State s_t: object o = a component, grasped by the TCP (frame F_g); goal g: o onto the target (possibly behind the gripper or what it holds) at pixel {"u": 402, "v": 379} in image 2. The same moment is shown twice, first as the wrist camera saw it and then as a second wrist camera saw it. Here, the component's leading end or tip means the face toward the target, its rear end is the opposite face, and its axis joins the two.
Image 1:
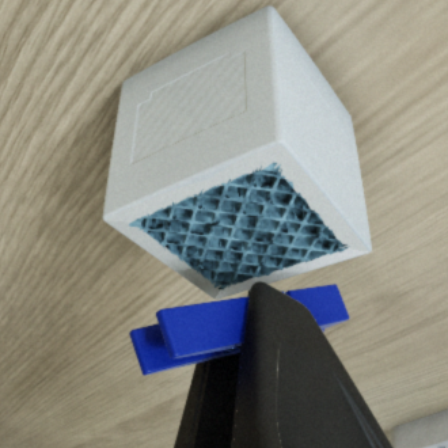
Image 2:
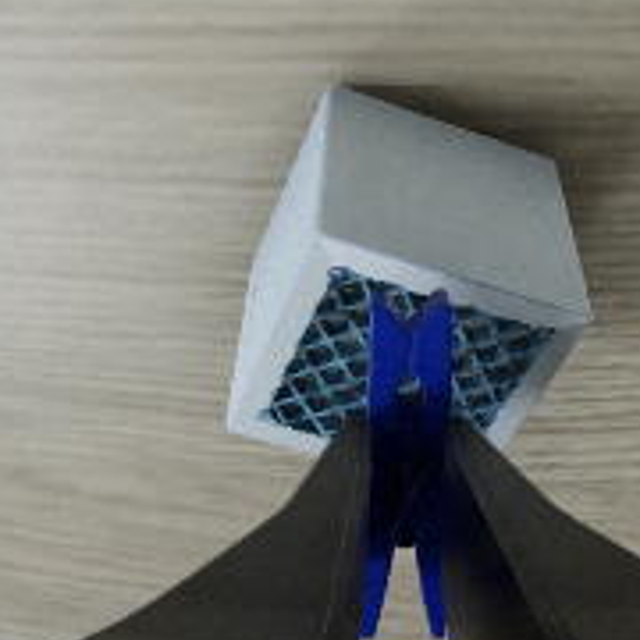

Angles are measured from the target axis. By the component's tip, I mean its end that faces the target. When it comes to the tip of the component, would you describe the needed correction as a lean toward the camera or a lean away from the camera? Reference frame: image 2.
Toward
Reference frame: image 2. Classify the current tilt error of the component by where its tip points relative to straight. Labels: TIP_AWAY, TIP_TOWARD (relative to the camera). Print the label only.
TIP_AWAY
